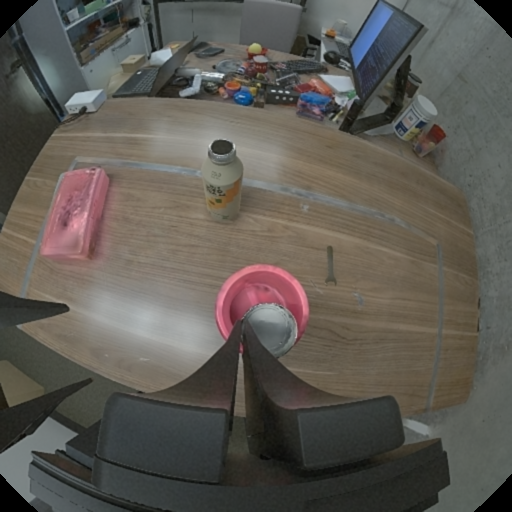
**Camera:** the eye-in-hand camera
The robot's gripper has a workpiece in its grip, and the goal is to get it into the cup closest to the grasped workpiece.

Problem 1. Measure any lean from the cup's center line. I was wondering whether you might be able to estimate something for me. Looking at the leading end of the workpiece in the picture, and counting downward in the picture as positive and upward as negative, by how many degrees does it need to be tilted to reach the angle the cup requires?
+6°

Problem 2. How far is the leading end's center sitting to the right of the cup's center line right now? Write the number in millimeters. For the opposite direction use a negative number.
0.6

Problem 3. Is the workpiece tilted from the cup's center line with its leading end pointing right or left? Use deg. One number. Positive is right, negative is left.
1

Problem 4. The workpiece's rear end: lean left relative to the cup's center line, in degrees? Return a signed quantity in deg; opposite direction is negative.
1

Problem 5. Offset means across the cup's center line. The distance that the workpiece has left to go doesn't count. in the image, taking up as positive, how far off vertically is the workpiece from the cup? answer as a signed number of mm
-12.9 mm

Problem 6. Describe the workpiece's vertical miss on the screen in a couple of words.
Too far down
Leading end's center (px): (265, 328)
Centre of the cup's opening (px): (263, 310)
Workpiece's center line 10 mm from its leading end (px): (267, 330)
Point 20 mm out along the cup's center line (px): (268, 309)
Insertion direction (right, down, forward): [-0.11, 0.27, 0.96]
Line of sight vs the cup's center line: 8 deg

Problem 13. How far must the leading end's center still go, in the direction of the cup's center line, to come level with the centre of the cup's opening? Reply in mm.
Unclear from nearly end-on: about 0 to 14 mm. A look from the side would help.
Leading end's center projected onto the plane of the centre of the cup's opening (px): (264, 328)
